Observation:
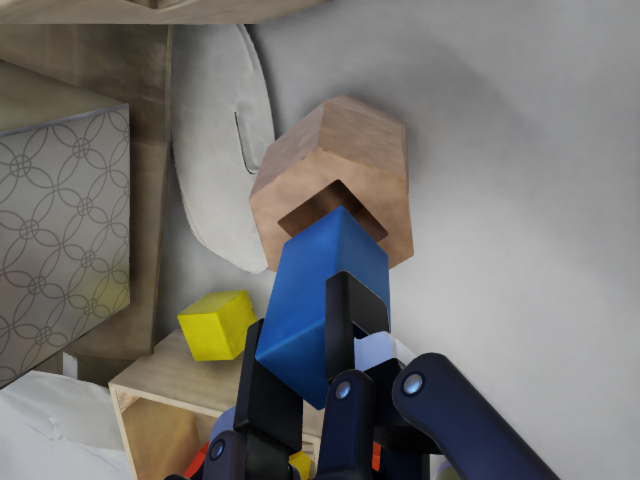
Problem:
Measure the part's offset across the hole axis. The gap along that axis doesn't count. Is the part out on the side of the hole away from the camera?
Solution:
Yes

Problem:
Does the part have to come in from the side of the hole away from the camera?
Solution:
Yes

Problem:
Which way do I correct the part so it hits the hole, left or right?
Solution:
left

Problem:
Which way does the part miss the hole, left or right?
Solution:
right

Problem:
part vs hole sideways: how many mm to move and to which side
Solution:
1.9 mm, left
